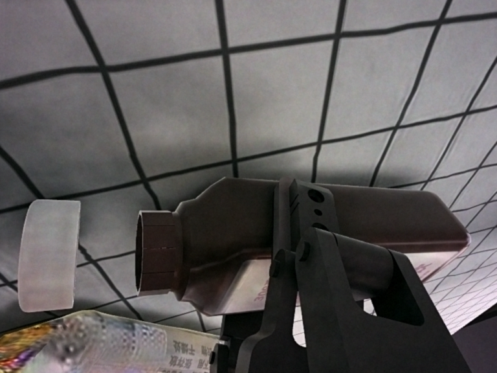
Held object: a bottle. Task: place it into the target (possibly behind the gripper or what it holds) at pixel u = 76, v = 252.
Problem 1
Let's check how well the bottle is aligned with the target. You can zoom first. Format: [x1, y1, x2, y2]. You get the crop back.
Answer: [20, 123, 270, 373]
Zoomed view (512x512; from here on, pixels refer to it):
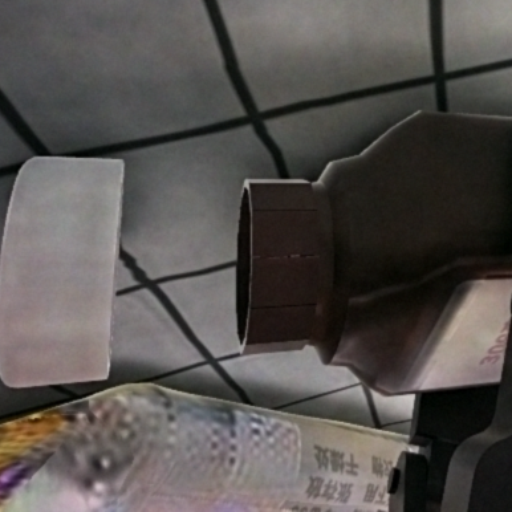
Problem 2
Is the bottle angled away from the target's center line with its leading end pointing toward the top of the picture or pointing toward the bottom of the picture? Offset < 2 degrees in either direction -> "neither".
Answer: neither
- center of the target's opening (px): (116, 265)
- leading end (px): (242, 264)
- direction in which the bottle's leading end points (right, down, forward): [-0.92, -0.05, -0.40]
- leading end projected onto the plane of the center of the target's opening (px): (115, 267)
